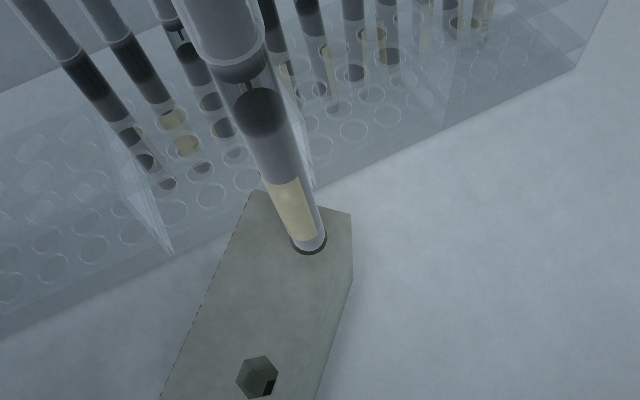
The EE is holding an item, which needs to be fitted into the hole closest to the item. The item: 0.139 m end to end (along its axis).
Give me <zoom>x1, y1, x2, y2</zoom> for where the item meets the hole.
<zoom>260, 160, 400, 300</zoom>
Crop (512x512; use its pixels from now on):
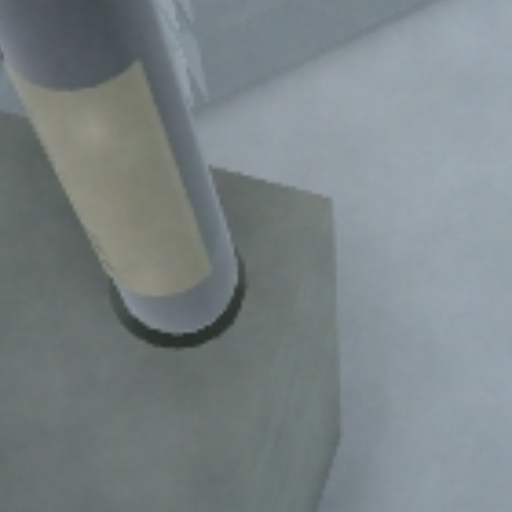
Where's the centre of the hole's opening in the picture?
(178, 282)
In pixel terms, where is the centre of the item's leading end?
(183, 287)
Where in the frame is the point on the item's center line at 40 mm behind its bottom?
(86, 46)
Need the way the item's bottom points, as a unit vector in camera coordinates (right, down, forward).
[0.13, 0.44, 0.89]
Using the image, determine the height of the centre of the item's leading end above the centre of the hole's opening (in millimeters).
3.0 mm
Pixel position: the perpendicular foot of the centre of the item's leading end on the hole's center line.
(175, 267)
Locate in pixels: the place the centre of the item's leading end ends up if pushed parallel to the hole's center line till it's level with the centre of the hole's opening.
(186, 302)
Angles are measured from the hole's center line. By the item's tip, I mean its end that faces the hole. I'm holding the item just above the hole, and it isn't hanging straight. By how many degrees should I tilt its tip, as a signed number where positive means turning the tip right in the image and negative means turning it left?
-4°
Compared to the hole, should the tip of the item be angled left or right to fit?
Left.
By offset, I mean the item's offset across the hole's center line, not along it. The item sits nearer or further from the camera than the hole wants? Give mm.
Nearer, 1.9 mm.
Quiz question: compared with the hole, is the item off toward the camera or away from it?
Toward it
